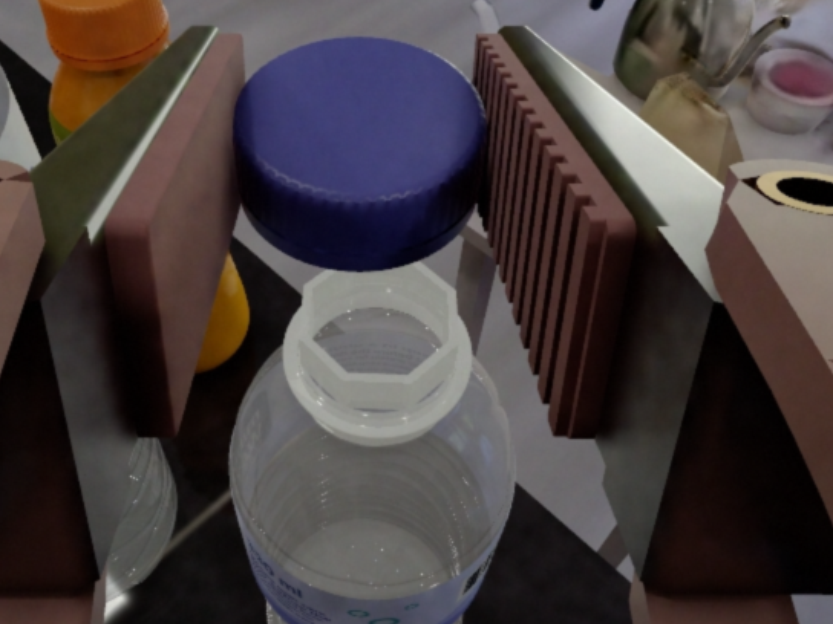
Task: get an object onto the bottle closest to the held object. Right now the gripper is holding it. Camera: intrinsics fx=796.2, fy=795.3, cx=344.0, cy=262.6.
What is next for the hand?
Shift the object 3.6 mm to the right and 2.6 mm toward the viewer. Then guide it straight on.
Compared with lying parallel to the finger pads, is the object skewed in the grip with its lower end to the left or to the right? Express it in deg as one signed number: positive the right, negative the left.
0
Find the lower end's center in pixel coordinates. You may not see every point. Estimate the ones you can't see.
[358, 178]
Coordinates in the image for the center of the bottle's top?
[379, 313]
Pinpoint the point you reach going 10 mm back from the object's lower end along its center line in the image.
[359, 119]
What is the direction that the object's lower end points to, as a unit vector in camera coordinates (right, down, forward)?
[0.00, 0.63, 0.78]
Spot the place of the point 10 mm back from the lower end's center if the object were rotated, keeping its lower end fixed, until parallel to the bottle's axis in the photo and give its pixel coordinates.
[358, 120]
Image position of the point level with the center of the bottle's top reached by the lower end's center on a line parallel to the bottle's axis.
[356, 299]
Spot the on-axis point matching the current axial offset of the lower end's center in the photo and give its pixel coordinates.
[385, 194]
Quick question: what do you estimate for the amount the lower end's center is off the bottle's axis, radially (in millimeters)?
4.4
